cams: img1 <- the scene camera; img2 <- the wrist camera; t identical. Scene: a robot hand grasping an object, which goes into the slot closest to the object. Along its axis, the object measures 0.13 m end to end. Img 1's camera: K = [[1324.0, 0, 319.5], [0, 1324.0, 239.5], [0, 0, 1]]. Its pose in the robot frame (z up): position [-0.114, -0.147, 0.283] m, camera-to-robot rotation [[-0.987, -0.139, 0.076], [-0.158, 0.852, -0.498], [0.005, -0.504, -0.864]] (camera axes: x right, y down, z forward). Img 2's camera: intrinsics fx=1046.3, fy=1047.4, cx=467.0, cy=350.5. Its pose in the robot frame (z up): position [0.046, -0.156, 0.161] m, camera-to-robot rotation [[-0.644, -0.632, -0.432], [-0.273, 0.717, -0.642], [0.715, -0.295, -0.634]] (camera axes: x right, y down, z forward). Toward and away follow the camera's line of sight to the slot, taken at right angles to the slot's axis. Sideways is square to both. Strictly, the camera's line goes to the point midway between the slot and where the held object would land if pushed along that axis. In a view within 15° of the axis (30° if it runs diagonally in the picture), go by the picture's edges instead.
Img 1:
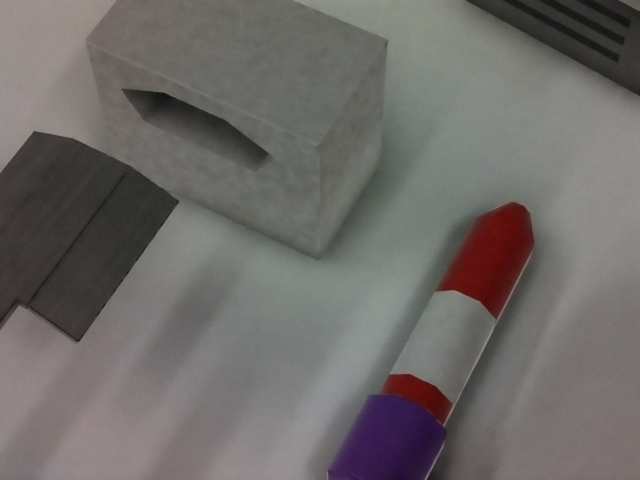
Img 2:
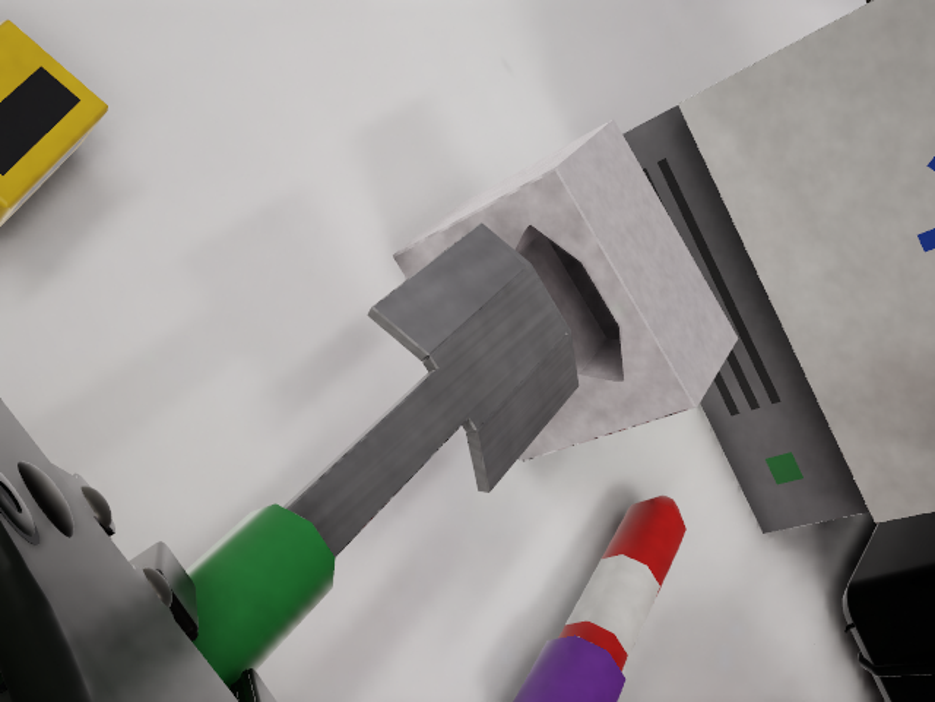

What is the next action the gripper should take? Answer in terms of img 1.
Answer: Shift the object 10.7 mm to the right and 1.4 mm further from the camera. Then push it straight in.
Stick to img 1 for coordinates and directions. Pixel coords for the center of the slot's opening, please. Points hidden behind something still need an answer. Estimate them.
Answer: (196, 126)
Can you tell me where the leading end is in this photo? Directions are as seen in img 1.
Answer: (106, 168)
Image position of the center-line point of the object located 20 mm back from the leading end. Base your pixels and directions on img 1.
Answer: (53, 238)
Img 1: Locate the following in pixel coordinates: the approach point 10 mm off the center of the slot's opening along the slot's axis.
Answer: (173, 159)
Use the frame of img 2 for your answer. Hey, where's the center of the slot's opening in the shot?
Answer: (571, 306)
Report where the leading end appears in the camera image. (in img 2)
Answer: (525, 307)
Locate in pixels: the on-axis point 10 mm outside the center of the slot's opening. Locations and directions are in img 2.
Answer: (552, 327)
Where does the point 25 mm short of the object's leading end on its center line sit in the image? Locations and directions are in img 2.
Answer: (463, 368)
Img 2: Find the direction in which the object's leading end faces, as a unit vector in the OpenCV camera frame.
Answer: [0.49, -0.46, 0.74]
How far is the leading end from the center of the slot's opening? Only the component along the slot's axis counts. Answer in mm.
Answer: 22.1 mm
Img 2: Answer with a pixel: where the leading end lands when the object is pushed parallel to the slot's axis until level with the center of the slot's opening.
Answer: (570, 261)
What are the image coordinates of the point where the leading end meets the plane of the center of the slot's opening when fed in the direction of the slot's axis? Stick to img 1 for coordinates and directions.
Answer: (160, 96)
